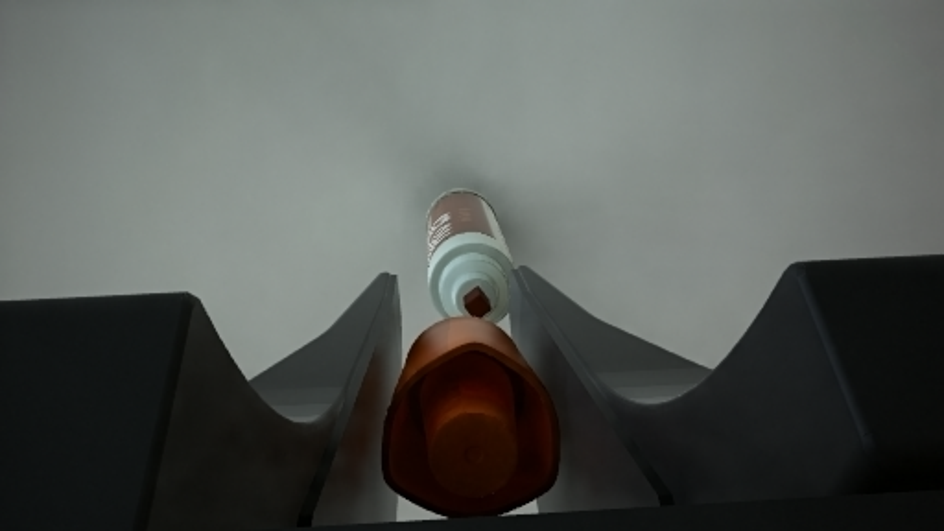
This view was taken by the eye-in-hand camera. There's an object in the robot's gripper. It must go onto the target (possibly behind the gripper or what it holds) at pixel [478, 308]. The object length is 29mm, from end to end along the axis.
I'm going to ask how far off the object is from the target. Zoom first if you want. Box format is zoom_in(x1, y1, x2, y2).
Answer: zoom_in(350, 230, 590, 470)
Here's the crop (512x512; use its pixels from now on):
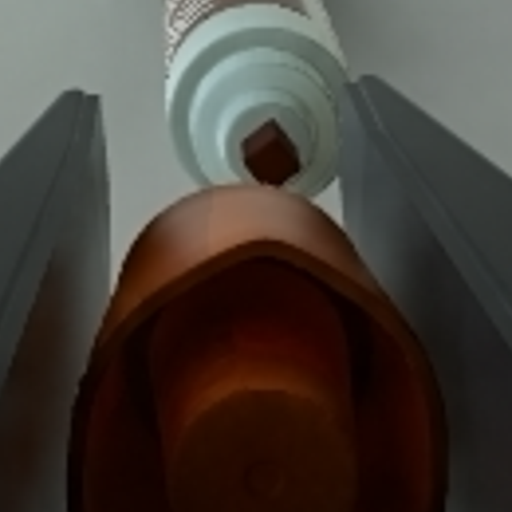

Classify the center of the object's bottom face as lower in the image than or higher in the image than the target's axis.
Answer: higher

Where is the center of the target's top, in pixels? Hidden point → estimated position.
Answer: [272, 166]

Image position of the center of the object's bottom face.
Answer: [242, 305]

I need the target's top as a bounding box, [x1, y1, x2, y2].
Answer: [240, 134, 304, 197]

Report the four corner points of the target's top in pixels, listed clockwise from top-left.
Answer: [240, 164], [274, 134], [304, 167], [270, 197]

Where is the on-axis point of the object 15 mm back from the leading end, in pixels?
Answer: [251, 386]

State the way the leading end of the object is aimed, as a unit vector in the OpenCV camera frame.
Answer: [-0.04, -0.18, 0.98]

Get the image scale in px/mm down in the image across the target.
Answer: 12.2

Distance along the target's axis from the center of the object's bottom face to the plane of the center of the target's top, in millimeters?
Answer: Can't tell exactly from nearly end-on: roughly 38 to 56 mm. A side view would help.

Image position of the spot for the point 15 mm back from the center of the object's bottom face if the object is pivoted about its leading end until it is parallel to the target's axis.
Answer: [250, 385]

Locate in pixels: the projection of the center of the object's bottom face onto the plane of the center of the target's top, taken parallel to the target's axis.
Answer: [225, 149]

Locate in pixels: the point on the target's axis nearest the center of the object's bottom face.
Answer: [305, 326]

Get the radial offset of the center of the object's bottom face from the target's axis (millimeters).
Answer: 4 mm
